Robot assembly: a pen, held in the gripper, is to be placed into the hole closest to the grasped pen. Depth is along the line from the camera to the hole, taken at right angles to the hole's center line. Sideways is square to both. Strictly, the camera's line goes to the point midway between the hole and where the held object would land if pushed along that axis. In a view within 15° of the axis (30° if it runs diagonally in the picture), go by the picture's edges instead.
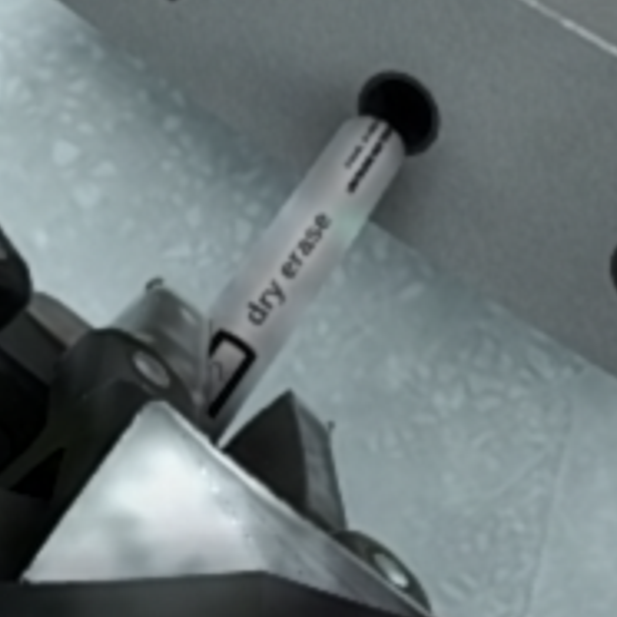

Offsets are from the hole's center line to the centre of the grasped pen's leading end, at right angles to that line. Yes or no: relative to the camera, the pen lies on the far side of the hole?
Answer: Yes
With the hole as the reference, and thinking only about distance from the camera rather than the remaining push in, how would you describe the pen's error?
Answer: Further from the camera than the target
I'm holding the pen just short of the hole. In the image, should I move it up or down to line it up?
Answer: up
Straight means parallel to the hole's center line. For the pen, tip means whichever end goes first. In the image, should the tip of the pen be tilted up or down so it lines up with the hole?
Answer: down
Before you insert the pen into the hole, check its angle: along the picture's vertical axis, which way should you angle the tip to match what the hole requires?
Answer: Down
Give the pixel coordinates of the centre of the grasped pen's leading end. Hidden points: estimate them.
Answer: (372, 143)
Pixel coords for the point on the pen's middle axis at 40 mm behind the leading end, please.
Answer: (250, 320)
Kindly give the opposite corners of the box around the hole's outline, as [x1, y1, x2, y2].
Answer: [364, 79, 432, 148]
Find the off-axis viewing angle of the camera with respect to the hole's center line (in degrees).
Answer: 36°
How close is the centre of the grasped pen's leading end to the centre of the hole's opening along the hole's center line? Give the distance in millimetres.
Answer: 4 mm
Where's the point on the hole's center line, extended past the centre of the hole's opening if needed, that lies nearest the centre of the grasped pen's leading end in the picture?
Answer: (383, 125)
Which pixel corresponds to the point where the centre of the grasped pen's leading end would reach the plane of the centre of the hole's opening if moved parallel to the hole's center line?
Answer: (387, 131)
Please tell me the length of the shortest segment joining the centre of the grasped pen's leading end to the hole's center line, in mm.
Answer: 4 mm
